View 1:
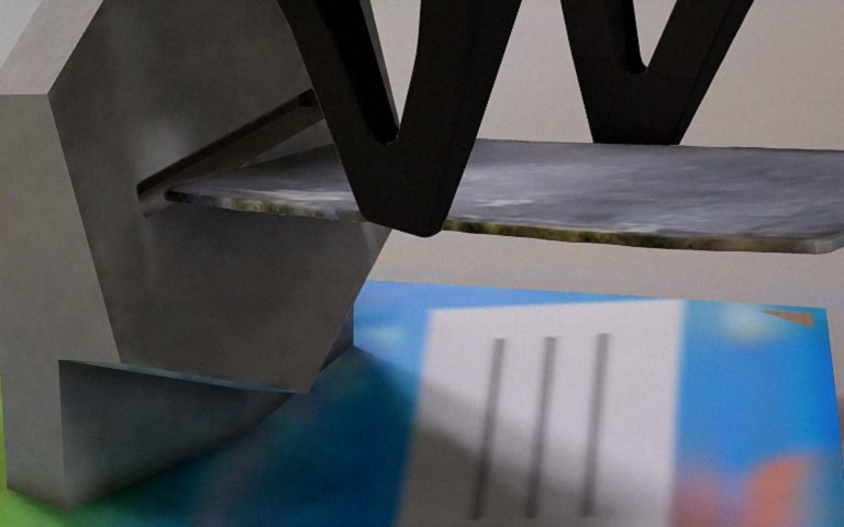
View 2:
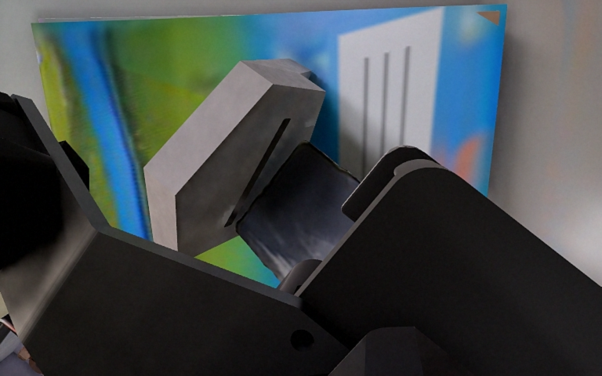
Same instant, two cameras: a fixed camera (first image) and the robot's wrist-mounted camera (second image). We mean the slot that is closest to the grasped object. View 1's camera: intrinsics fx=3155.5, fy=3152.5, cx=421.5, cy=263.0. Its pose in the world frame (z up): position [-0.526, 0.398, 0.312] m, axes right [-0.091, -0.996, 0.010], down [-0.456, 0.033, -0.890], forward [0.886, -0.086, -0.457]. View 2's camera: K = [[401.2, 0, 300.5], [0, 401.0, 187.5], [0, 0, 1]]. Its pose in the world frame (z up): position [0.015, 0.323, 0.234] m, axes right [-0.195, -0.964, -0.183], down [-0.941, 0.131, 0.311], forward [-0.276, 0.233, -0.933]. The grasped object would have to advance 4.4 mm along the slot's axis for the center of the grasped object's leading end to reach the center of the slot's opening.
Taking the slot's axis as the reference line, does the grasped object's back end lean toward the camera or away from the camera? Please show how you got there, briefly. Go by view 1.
If it were straight, the grasped object would be seen about 48° from end-on
It's seen about 44° from end-on
Its back end leans 48 - 44 = 4° toward the camera, so its leading end points away from the camera
=> Toward
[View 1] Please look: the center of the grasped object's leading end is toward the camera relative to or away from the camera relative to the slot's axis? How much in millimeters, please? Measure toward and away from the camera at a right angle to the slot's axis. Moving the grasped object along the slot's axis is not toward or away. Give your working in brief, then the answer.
View 1: leading end at [263, 166], slot at [245, 143]
View 2: leading end at [265, 184], slot at [255, 175]
Let g be the gap along the axis, d the offset away from view 1's camera, and s the offset downward in view 1
s ≈ 4.1 mm
In view 1 it looks 3.0 mm out along the axis: 0.74 g + 0.67 d = 3.0
In view 2 it looks 0.1 mm across the axis (down is positive): -1.0 d - 0.09 s = 0.1
Solving: g = 4.5 mm, d = -0.5 mm
=> Toward, 0.5 mm
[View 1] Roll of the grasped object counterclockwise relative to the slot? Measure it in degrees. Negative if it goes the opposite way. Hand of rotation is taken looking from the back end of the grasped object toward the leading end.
-9
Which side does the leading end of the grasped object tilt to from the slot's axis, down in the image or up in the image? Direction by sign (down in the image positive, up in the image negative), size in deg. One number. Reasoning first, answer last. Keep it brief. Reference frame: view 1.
Leading end at [263, 166]
50 mm back along its center line: [476, 178]
If it were straight, that would be at [488, 166]
The difference has a component of 12.1 px down in the image
At about 6.08 px/mm, that's 12.1 / 6.08 = 2.0 mm
Its back end leans asin(2.0 / 50) = 2° that way, so its leading end points up in the image
=> -2
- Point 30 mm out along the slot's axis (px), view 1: [376, 142]
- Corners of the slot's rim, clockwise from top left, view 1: [134, 184], [340, 72], [348, 105], [144, 219]
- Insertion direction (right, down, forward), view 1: [-0.77, -0.02, 0.63]
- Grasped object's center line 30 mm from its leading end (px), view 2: [317, 230]
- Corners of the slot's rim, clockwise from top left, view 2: [284, 118], [291, 118], [231, 224], [223, 228]
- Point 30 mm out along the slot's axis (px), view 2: [310, 219]
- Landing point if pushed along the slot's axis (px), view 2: [258, 177]
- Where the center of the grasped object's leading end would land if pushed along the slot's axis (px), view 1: [244, 166]
